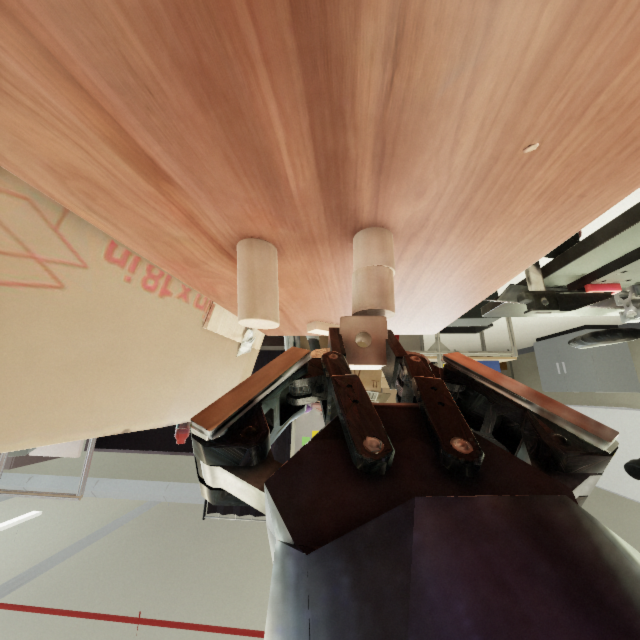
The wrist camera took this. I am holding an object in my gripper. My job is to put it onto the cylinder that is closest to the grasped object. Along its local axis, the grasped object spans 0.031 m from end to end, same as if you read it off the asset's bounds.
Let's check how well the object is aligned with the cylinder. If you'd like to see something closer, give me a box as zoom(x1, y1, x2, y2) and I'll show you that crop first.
zoom(310, 290, 420, 400)
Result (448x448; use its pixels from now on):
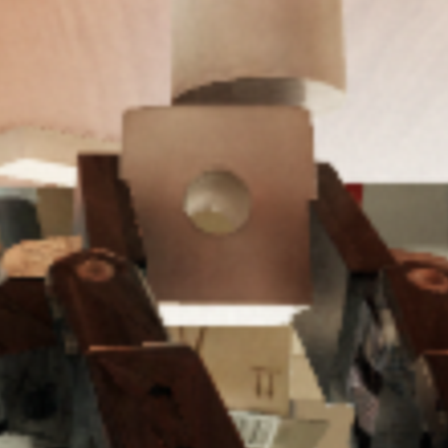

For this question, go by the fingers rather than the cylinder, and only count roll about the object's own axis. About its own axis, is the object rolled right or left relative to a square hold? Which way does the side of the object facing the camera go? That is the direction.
Left

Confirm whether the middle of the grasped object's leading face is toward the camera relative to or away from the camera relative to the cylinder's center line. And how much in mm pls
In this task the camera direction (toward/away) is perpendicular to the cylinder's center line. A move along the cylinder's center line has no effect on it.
Can't tell exactly from this view: somewhere between 3.0 mm toward and 8.0 mm away. I'd look again from closer, or from another side.

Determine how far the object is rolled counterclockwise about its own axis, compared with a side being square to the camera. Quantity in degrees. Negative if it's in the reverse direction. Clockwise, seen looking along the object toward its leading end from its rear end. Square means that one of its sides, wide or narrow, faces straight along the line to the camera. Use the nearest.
-4

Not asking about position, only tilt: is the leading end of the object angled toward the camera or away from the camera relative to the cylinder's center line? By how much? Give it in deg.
Away, 1°
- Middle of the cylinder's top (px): (257, 104)
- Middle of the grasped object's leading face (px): (210, 130)
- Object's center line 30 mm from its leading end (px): (213, 313)
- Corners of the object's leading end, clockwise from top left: (120, 104), (313, 103), (288, 153), (124, 152)
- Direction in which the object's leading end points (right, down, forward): [0.03, -0.96, 0.28]
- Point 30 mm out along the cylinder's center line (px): (264, 287)
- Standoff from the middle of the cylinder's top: 4.1 mm
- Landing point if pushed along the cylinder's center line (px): (209, 106)
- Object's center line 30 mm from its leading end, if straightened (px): (214, 314)
